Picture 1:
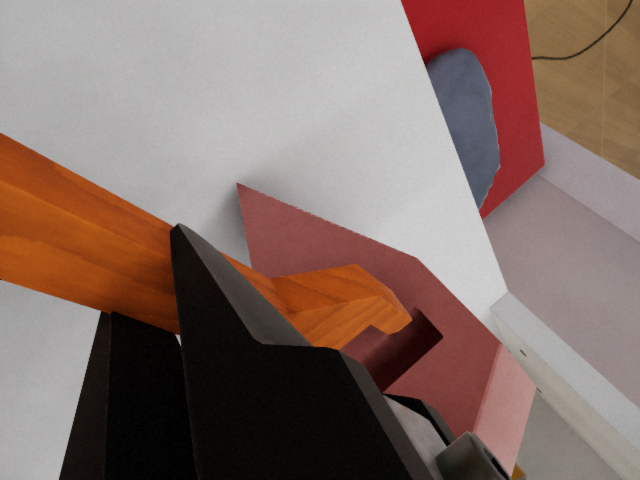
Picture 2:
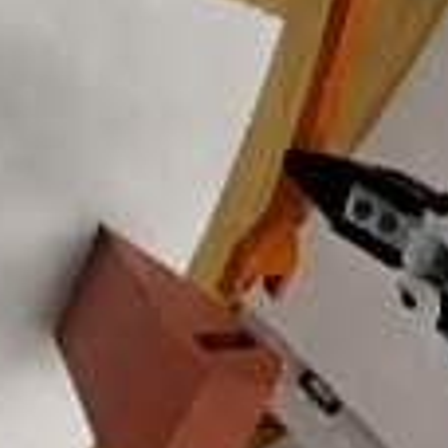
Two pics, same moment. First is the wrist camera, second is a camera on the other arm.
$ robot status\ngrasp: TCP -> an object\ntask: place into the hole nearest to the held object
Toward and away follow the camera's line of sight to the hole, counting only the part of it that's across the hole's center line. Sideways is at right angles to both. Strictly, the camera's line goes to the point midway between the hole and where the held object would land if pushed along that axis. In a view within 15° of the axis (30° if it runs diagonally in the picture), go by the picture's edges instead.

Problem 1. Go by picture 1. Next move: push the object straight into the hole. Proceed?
Not yet. Turn the object 5° counterclockwise, as seen from its back end. Then push it straight in.
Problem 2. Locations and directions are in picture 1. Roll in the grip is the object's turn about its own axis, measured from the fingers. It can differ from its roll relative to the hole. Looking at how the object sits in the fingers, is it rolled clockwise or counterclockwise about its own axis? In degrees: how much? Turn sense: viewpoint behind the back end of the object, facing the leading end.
Clockwise, 3°
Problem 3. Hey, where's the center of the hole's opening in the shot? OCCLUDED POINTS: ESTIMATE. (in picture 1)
(376, 369)
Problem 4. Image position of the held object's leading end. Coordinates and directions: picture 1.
(342, 352)
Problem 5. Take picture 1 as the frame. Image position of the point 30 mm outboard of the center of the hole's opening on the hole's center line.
(312, 337)
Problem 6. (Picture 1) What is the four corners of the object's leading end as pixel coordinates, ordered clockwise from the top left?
(278, 382), (391, 289), (413, 320), (293, 415)
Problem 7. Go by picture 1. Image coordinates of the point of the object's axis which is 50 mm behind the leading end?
(152, 271)
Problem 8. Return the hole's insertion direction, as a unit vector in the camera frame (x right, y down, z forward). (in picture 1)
[0.47, 0.40, 0.78]
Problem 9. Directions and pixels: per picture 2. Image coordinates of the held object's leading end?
(248, 295)
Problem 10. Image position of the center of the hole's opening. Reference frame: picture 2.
(226, 340)
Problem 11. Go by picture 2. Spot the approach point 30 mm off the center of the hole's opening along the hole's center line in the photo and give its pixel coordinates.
(263, 262)
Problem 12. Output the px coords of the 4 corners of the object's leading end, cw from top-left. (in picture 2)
(214, 289), (268, 288), (281, 301), (227, 302)
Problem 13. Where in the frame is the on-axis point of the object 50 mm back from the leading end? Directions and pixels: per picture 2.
(304, 155)
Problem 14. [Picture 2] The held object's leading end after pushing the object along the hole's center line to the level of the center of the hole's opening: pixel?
(226, 341)
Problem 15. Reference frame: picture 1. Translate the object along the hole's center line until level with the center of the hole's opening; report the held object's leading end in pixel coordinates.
(376, 370)
